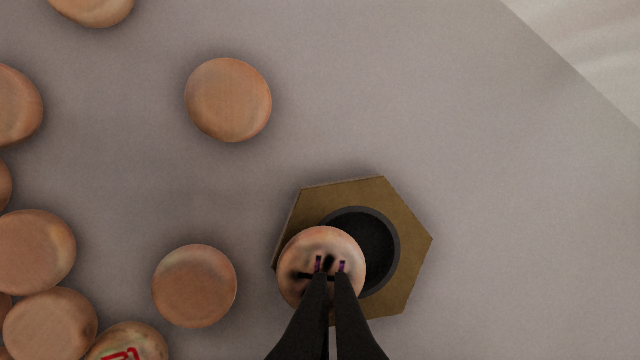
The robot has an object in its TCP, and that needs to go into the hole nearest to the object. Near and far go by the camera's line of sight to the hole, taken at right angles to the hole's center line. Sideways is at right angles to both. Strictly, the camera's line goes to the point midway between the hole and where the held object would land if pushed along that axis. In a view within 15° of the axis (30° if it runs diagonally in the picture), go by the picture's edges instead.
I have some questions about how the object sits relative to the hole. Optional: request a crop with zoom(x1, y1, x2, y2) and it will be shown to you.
zoom(180, 120, 420, 360)
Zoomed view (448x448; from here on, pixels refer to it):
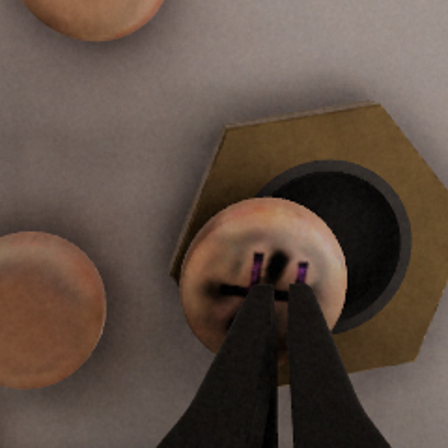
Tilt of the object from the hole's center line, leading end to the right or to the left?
Right
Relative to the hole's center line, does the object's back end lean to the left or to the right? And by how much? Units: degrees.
Left, 8 deg
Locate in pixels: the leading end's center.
[264, 271]
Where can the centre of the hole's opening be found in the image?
[323, 248]
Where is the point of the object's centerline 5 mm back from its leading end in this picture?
[263, 280]
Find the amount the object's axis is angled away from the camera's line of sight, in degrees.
19 deg
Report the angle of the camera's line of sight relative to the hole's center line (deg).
18 deg
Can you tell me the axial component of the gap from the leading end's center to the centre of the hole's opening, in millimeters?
6.9 mm
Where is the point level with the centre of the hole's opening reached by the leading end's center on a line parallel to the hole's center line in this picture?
[259, 260]
